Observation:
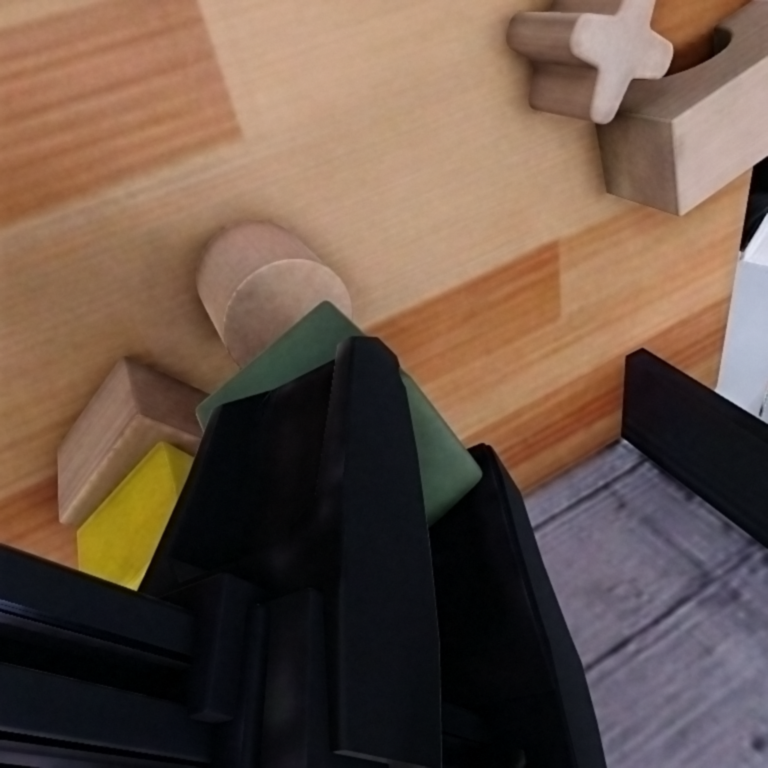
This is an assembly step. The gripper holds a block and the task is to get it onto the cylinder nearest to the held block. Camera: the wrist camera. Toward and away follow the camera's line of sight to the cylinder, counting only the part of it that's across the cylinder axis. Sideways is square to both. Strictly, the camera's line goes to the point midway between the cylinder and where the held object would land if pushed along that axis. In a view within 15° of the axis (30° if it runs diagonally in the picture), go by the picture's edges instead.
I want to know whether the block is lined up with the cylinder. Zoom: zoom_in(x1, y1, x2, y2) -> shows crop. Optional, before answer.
zoom_in(70, 220, 500, 650)
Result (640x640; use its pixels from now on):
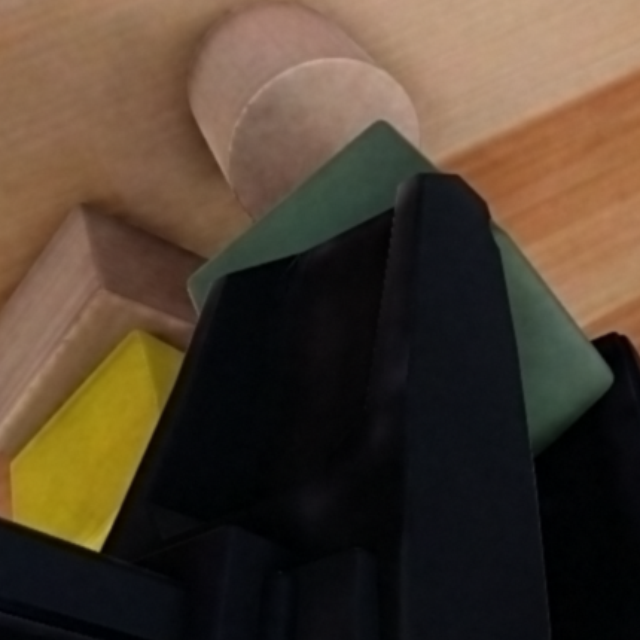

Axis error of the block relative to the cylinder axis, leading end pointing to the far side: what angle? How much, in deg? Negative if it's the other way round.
+1

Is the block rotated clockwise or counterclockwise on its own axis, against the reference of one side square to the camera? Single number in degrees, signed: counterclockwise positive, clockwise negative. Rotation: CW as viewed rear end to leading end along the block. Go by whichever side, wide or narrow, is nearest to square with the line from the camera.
+8

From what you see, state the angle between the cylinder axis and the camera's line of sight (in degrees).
31

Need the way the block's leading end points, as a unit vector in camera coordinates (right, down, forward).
[-0.43, -0.47, 0.77]

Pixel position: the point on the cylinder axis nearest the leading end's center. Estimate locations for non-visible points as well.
(403, 249)

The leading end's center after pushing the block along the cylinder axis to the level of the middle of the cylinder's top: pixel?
(285, 170)

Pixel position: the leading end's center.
(352, 268)

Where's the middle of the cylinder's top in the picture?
(329, 155)

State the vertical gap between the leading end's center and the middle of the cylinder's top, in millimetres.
27.4
